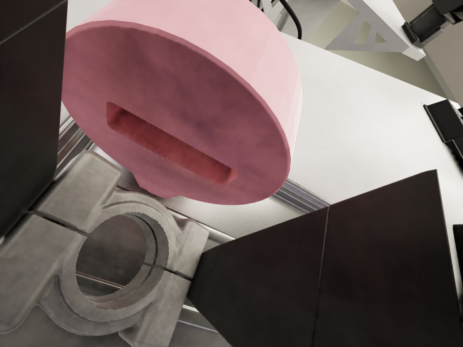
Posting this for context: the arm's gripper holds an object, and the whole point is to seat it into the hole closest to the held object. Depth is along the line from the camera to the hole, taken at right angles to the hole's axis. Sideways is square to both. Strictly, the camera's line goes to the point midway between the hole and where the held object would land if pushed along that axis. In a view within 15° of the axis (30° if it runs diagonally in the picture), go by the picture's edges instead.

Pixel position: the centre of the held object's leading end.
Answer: (152, 196)
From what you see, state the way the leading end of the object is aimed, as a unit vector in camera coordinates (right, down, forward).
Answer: [0.29, -0.80, 0.52]
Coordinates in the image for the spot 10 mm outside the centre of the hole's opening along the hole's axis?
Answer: (161, 172)
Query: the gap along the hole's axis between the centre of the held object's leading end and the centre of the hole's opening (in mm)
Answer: 20 mm
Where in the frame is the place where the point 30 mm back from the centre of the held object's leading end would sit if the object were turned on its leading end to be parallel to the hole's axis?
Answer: (97, 295)
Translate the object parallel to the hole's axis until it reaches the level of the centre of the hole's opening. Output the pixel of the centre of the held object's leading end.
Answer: (176, 151)
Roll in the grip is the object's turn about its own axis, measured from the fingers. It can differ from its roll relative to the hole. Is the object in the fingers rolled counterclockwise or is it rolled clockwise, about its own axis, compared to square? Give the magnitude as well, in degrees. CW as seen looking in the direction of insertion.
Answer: Clockwise, 13 degrees
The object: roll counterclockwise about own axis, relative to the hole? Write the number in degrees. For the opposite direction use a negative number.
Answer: -23
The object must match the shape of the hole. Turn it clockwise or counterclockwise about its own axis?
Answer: Counterclockwise
